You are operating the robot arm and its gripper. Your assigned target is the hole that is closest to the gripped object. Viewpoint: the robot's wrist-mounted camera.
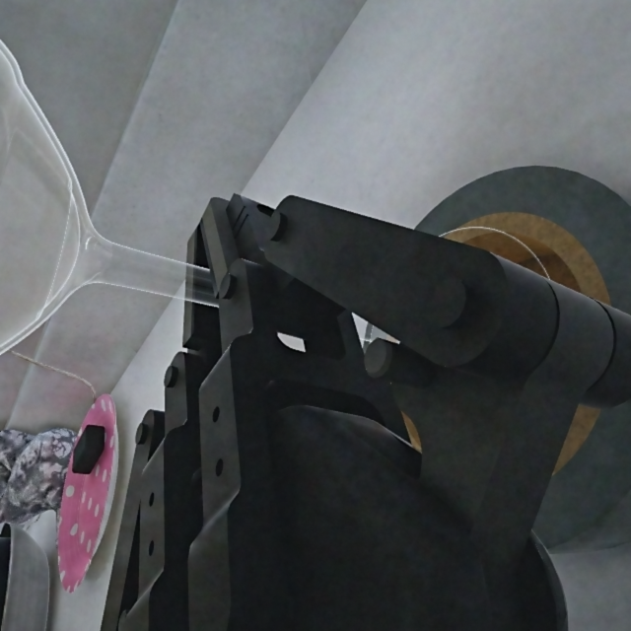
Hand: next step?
It's lined up and straight, so push it straight in.
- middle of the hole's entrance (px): (474, 350)
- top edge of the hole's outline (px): (501, 231)
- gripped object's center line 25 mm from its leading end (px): (390, 331)
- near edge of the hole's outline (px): (586, 375)
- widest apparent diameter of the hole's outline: 247 px
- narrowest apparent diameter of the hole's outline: 192 px
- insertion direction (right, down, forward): [0.84, 0.19, 0.51]
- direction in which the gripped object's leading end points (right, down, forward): [0.82, 0.19, 0.54]
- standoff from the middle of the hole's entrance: 10.7 mm
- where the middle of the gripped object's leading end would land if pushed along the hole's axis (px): (475, 351)
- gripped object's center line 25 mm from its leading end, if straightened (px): (389, 331)
